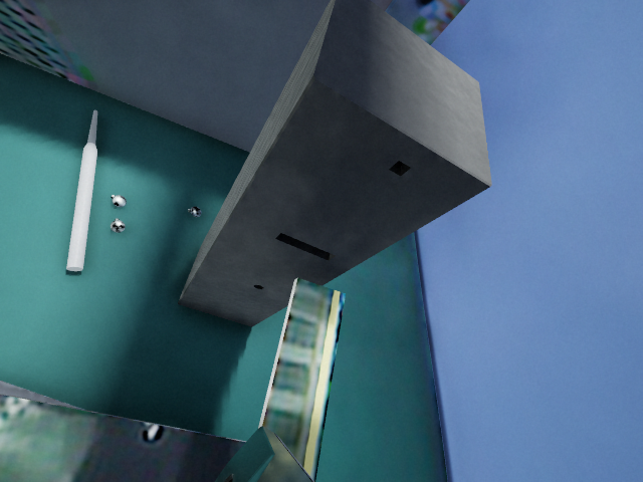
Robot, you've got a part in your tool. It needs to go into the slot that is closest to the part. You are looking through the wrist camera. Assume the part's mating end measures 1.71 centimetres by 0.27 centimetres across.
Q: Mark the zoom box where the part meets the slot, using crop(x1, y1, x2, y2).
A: crop(150, 132, 500, 482)
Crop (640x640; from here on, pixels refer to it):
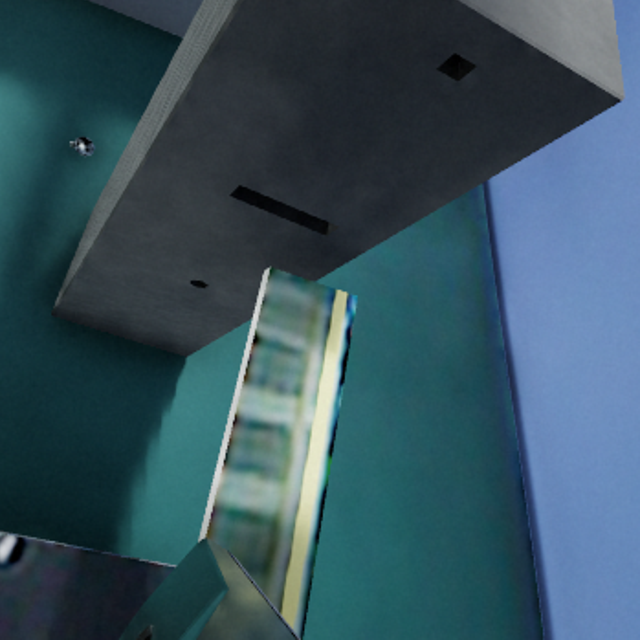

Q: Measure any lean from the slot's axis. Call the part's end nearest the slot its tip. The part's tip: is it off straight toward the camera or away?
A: Toward, by 3°.

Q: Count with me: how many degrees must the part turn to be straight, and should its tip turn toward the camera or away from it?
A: 3 degrees, away from the camera.

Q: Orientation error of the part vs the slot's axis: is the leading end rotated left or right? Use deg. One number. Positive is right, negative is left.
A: +1

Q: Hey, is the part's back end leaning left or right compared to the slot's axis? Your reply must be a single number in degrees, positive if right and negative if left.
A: -1

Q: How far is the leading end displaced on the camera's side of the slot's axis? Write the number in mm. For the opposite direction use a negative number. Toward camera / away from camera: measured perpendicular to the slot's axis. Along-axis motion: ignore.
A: -8

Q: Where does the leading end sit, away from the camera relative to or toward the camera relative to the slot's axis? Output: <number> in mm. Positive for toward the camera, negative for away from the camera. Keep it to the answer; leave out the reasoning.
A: -8
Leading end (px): (311, 283)
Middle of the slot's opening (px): (285, 211)
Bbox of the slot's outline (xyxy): [229, 184, 339, 236]
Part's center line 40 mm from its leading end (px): (261, 542)
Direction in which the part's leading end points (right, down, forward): [0.18, -0.87, 0.47]
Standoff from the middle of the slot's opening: 8 mm
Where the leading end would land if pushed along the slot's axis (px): (319, 241)
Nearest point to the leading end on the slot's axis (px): (275, 255)
